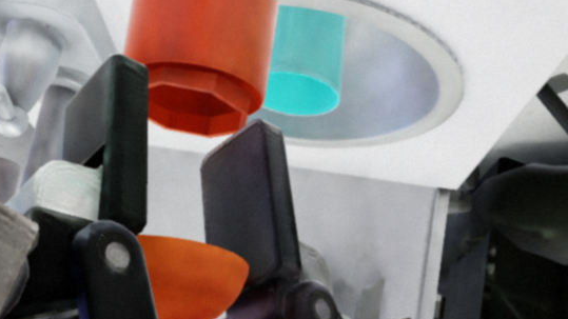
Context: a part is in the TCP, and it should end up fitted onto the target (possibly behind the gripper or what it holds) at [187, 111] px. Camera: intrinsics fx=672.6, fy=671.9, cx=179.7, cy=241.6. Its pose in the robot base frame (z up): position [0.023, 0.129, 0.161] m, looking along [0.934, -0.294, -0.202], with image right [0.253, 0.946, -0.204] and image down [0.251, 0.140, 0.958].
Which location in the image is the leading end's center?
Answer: (161, 259)

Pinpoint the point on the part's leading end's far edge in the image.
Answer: (157, 280)

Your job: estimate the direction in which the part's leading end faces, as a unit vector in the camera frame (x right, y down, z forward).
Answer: [0.11, -0.95, 0.31]

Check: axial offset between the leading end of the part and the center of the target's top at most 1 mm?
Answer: no

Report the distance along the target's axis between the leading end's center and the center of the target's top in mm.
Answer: 37.3 mm

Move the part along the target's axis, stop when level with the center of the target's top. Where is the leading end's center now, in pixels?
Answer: (198, 90)

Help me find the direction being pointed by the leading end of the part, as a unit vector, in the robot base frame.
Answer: [0.07, -0.12, -0.99]

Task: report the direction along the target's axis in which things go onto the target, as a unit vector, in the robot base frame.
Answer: [0.00, 0.00, -1.00]

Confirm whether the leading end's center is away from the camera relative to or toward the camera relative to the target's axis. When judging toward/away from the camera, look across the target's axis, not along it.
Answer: toward

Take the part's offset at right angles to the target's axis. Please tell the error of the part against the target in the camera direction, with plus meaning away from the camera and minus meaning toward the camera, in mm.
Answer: -12.6 mm

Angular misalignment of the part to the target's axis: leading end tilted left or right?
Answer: left

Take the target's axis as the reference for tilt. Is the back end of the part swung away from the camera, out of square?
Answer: No

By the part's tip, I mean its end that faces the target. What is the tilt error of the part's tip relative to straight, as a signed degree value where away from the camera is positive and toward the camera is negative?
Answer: +6°

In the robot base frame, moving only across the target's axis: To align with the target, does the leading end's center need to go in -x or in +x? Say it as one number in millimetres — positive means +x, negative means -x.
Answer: +11.5
